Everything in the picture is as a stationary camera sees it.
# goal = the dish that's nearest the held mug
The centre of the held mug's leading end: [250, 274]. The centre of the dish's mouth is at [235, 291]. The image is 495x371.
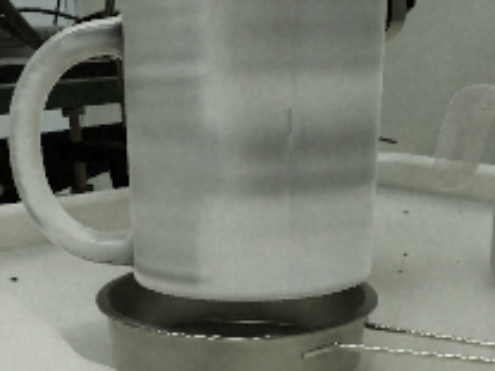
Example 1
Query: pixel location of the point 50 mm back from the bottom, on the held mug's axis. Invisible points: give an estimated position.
[251, 121]
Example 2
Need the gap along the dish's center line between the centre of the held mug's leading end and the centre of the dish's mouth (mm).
5.7 mm
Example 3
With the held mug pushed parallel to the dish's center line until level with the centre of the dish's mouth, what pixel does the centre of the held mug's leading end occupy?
[250, 290]
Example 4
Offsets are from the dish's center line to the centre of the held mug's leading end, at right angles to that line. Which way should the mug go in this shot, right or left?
It should go left.
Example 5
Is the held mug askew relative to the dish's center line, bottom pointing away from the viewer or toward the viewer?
toward
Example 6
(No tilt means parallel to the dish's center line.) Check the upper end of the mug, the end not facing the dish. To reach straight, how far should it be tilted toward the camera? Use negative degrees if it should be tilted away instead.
3°
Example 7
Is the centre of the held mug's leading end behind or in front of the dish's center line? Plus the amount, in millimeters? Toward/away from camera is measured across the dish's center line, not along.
Hard to tell from this view: somewhere between 4.0 mm in front and 9.0 mm behind. A closer look or another angle would help.
